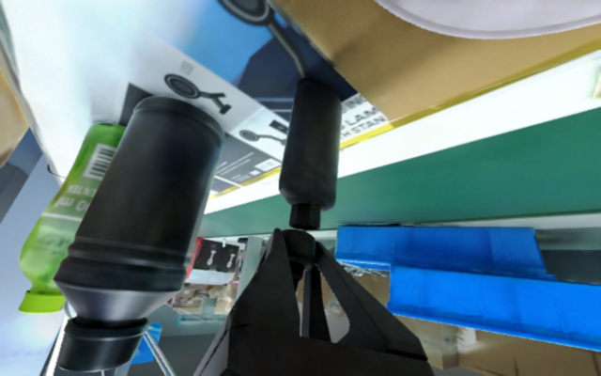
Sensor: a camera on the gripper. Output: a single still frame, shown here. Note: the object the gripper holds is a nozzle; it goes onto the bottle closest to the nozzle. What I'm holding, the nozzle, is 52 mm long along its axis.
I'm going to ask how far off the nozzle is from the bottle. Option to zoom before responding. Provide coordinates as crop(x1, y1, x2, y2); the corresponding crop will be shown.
crop(250, 190, 350, 290)
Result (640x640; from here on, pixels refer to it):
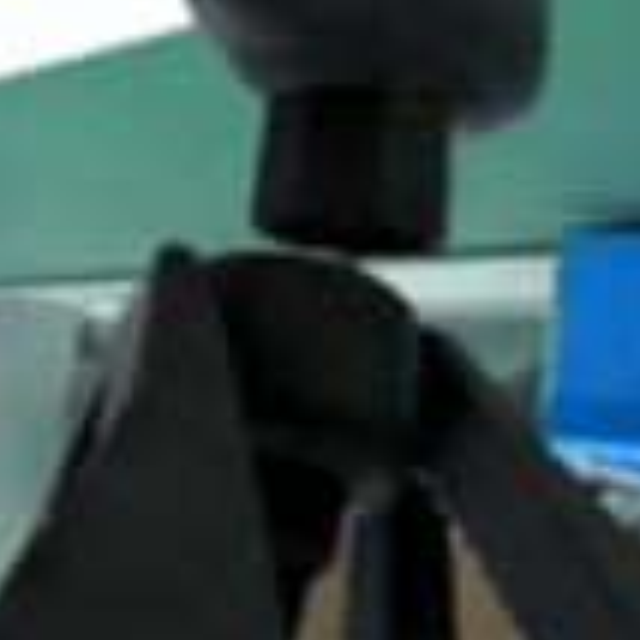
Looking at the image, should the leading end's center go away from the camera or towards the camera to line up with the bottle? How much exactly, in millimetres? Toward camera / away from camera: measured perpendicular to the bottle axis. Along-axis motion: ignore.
Can't tell exactly from this view: somewhere between 2 mm towards and 12 mm away. A closer look or another angle would help.
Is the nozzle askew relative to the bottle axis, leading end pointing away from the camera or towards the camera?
away
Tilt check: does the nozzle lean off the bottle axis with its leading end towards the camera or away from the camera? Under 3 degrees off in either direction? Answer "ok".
away
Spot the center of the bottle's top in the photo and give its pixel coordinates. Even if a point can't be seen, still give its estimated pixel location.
(348, 240)
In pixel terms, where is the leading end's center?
(289, 315)
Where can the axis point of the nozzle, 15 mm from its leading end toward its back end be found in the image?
(271, 458)
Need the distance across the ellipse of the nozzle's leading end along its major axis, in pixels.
259 px
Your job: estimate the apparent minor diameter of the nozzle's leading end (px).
124 px
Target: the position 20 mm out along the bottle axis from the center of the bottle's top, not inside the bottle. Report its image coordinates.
(323, 441)
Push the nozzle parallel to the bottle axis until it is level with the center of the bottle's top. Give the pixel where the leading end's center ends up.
(301, 232)
